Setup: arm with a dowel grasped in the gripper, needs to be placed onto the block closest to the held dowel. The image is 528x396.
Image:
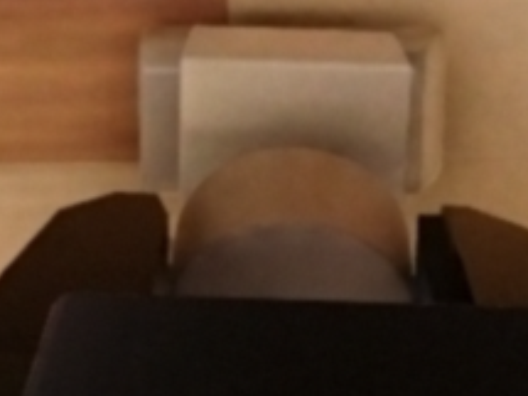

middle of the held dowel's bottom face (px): [291, 244]
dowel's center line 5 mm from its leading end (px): [291, 271]
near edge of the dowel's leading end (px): [298, 144]
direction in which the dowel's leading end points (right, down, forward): [0.02, -0.47, 0.88]
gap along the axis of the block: 17 mm
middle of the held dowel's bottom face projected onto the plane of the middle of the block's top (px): [294, 187]
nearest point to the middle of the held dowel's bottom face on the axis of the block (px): [289, 226]
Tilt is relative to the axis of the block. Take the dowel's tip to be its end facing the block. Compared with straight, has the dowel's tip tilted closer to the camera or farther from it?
Closer to the camera.
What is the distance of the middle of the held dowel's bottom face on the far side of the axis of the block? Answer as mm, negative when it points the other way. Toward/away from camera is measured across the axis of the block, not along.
2
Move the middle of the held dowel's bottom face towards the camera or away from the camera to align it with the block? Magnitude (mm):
towards, 2 mm
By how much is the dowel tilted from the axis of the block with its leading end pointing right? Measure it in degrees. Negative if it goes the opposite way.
-1
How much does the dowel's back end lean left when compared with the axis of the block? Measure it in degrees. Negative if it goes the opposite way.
-1
